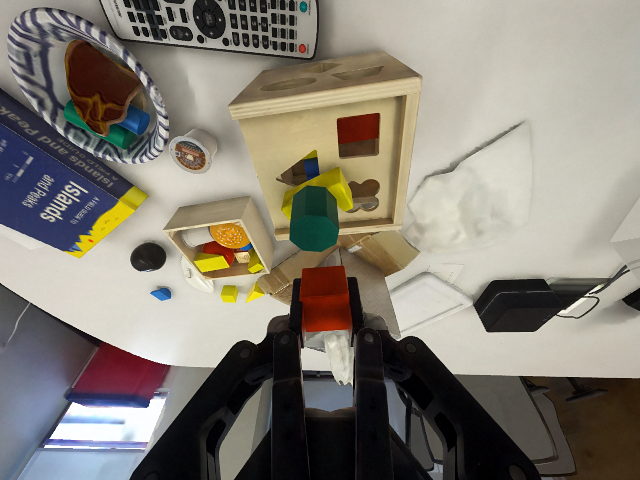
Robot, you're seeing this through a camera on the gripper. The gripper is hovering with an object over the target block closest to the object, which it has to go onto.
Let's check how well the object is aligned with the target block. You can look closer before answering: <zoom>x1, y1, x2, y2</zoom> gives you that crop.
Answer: <zoom>250, 210, 410, 370</zoom>
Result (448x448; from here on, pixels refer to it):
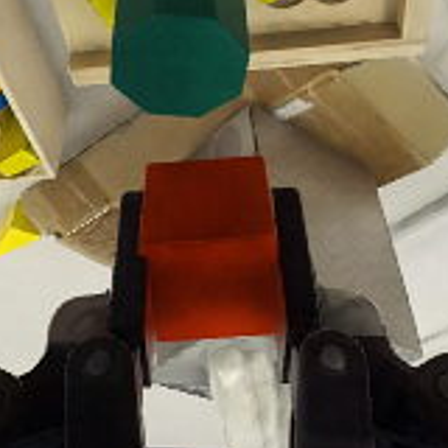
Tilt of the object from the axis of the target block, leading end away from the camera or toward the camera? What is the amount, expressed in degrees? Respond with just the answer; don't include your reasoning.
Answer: away, 14°
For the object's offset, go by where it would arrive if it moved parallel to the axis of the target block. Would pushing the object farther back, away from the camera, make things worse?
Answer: Yes
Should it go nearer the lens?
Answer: Yes
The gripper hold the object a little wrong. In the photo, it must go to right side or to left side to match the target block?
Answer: Left side
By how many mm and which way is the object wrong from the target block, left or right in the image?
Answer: 8.6 mm right
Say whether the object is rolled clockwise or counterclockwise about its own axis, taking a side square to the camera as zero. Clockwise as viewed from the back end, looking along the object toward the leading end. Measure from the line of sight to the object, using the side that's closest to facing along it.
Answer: counterclockwise
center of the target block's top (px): (179, 71)
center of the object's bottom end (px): (209, 205)
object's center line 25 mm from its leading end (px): (212, 280)
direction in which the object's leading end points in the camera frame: [-0.01, -0.50, 0.86]
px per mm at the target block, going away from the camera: 2.7
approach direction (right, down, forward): [0.01, -0.69, 0.72]
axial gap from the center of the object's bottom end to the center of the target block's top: 35.4 mm
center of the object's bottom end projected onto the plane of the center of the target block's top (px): (209, 104)
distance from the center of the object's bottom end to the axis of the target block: 15.6 mm
